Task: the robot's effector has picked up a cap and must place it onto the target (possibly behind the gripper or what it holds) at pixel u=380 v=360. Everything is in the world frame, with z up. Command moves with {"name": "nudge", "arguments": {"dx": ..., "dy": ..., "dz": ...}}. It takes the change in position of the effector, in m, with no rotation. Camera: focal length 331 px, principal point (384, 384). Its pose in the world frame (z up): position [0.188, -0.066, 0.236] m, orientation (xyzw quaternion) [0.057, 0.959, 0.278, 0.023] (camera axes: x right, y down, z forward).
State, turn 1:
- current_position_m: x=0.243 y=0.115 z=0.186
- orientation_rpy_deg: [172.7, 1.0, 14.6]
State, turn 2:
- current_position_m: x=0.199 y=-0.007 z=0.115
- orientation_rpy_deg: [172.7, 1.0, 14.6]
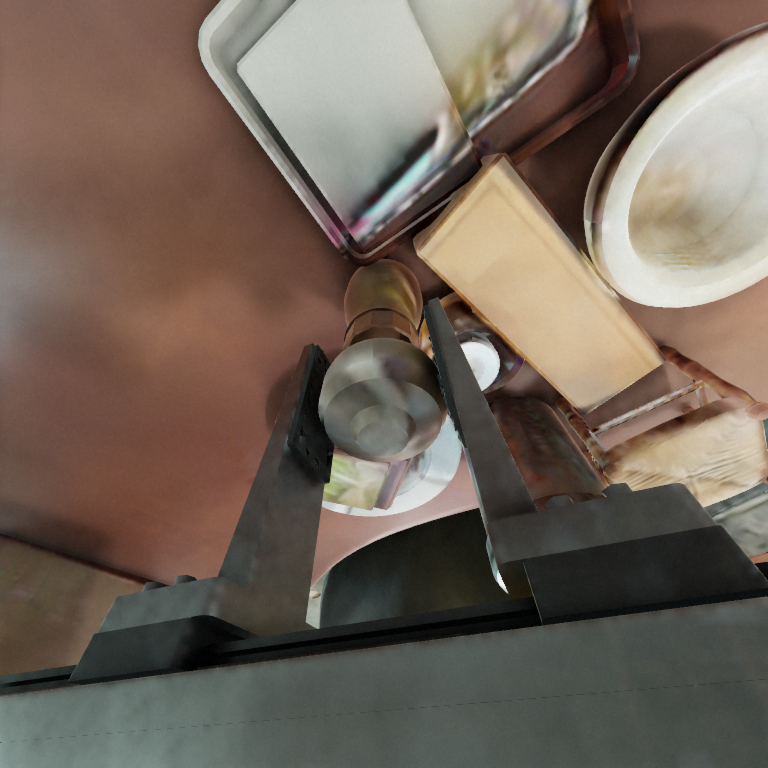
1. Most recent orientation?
[172.7, 1.0, 14.6]

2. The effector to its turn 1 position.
{"name": "nudge", "arguments": {"dx": 0.044, "dy": 0.122, "dz": 0.071}}
